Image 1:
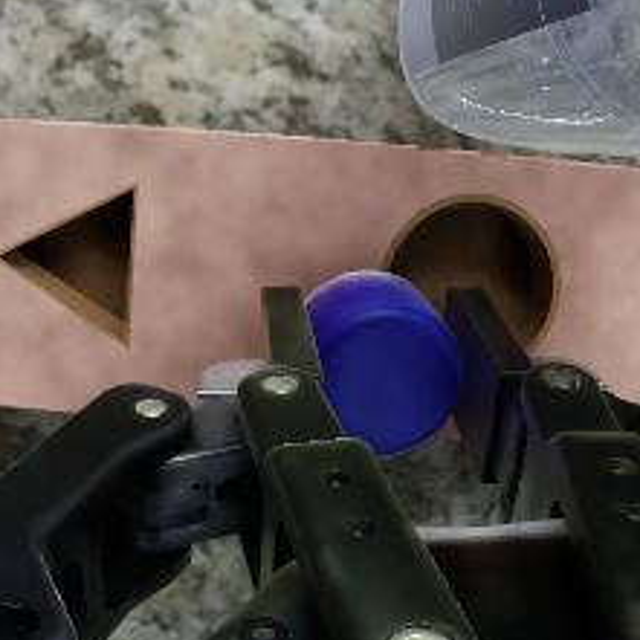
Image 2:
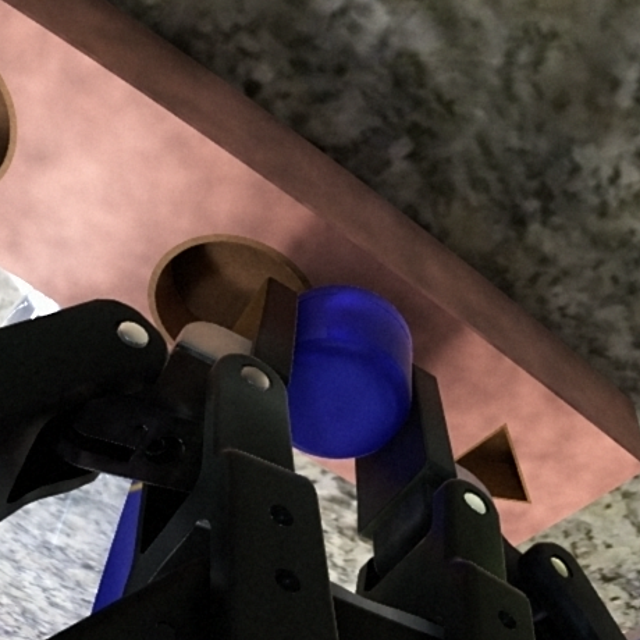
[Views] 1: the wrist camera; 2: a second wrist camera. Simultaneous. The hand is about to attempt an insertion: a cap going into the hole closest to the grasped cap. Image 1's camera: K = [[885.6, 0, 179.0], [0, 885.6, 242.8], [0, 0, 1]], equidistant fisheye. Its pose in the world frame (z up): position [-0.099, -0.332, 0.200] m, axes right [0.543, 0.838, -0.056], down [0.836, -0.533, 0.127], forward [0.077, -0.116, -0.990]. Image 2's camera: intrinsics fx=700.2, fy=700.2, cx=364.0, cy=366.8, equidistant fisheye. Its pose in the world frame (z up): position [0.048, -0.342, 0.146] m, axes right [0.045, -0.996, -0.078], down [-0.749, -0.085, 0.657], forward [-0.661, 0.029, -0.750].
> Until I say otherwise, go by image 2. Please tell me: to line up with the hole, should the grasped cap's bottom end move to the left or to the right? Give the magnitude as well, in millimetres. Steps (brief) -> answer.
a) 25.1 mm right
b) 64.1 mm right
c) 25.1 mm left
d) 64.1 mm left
Leading end at (340, 347), hole at (232, 311)
Gap along the axis ≈ 4.6 mm
Pushed straight in, it lands at (343, 334)
Its miss has a component of 113.3 px to the right
Scale that way ≈ 4.51 px/mm
Offset = 113.3 / 4.51 = 25.1 mm
So: c
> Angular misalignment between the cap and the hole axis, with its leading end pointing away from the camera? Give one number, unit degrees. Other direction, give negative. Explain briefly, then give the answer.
If it were straight, the cap would be seen about 40° from end-on
It's seen about 33° from end-on
Its back end leans 40 - 33 = 7° nearer to the camera, so its leading end points further from the camera
So: 7
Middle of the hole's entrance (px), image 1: (471, 290)
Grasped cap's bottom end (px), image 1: (363, 344)
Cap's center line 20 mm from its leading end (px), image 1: (384, 384)
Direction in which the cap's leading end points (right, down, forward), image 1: [0.01, -0.25, 0.97]
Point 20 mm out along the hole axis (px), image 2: (210, 370)
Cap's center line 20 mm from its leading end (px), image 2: (333, 402)
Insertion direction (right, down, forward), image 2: [0.08, -0.66, 0.75]
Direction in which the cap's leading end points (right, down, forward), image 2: [0.05, -0.56, 0.83]
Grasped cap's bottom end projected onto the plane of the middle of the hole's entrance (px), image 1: (359, 339)
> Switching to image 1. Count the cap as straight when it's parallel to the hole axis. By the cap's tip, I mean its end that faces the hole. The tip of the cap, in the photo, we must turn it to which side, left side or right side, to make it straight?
right
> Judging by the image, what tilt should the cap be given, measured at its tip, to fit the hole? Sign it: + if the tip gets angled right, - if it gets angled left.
3°
